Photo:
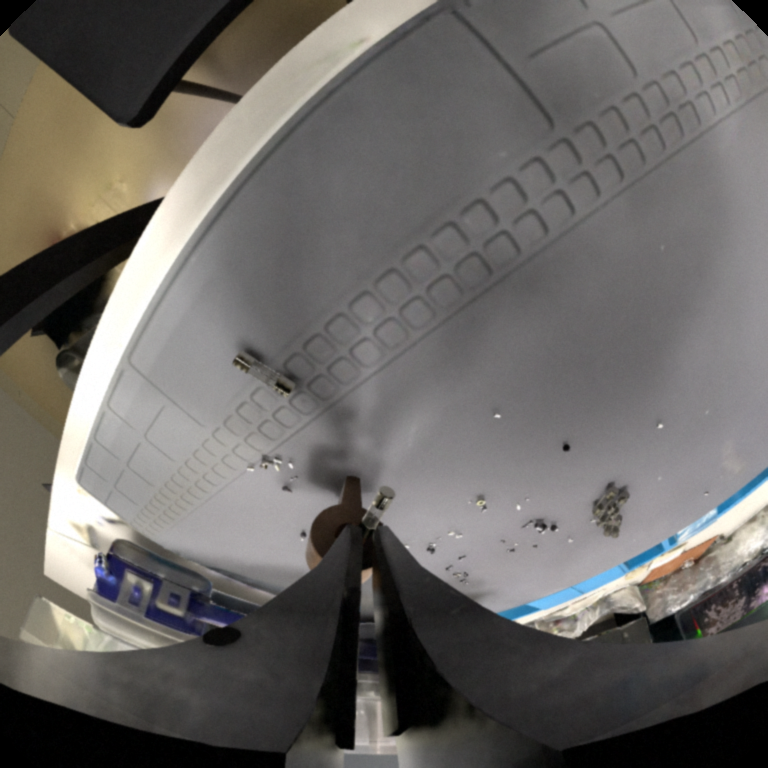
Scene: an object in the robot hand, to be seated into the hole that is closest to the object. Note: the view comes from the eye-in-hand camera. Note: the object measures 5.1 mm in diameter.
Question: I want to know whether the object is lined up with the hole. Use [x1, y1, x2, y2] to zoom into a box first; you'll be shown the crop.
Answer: [300, 480, 420, 600]
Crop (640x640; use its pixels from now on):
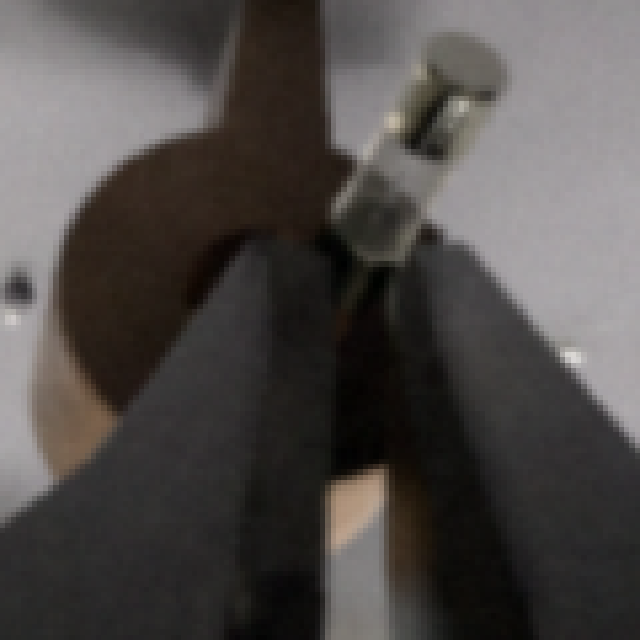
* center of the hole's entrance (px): (267, 299)
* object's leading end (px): (340, 279)
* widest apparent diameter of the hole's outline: 165 px
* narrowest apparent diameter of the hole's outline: 139 px
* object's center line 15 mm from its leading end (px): (435, 117)
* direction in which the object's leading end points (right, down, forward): [-0.37, 0.83, 0.41]
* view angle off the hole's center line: 30°
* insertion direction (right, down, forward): [-0.27, 0.77, 0.58]
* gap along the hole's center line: 11.1 mm
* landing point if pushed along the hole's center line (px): (299, 358)
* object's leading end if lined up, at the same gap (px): (305, 217)

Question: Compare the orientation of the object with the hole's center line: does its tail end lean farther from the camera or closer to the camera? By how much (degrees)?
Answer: farther, 12°

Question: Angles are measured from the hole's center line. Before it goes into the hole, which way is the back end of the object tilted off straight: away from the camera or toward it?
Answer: The back end is tilted 12° away from the camera.

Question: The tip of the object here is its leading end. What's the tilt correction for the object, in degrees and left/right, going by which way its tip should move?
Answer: 3° right

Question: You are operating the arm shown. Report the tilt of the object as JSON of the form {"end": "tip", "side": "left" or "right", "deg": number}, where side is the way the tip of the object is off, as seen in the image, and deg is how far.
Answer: {"end": "tip", "side": "left", "deg": 3}

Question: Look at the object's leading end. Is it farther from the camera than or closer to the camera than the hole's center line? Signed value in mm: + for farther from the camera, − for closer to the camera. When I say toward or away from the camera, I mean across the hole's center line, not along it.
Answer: -3.0

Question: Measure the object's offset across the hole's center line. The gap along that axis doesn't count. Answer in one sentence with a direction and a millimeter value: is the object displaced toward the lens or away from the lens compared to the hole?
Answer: It is displaced 3.0 mm toward the lens.

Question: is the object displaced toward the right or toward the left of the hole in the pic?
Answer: toward the right
